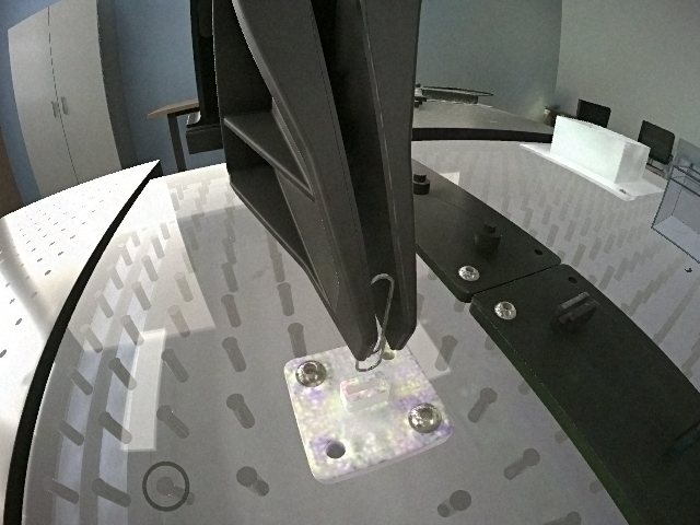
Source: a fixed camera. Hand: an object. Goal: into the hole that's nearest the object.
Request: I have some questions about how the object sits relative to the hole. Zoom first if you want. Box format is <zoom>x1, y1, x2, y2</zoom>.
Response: <zoom>300, 260, 450, 410</zoom>
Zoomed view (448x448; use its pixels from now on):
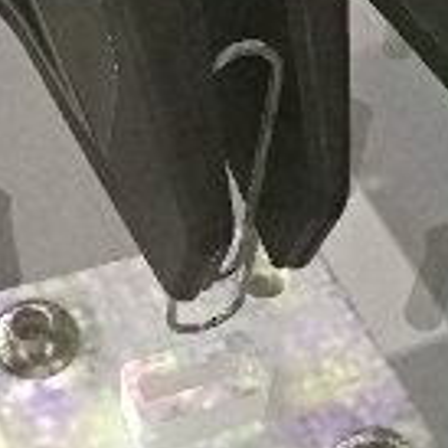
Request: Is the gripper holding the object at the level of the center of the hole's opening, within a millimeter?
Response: yes
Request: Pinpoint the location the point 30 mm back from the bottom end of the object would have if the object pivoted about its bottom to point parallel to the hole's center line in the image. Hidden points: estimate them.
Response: (216, 81)
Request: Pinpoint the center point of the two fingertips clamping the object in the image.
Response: (267, 252)
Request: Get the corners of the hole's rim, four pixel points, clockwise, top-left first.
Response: (138, 381), (241, 350), (251, 369), (147, 401)
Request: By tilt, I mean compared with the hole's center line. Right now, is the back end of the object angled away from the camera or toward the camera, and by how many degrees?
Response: Toward the camera, 3 degrees
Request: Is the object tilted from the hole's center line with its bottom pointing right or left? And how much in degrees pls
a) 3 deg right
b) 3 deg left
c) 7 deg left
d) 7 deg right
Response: b
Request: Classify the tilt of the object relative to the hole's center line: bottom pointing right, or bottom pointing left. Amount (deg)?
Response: left, 3 deg
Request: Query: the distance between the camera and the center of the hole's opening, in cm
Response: 8.4 cm
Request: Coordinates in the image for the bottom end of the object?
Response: (202, 329)
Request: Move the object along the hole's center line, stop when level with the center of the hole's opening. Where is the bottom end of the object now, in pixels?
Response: (202, 333)
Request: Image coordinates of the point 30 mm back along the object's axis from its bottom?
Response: (241, 95)
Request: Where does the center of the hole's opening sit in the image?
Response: (195, 375)
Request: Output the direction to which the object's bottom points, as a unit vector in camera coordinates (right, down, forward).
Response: [-0.05, 0.78, 0.62]
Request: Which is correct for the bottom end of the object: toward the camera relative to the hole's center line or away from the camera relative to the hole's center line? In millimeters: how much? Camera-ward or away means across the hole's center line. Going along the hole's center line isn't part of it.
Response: away, 5 mm
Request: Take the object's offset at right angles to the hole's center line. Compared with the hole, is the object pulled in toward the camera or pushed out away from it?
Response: Pushed out
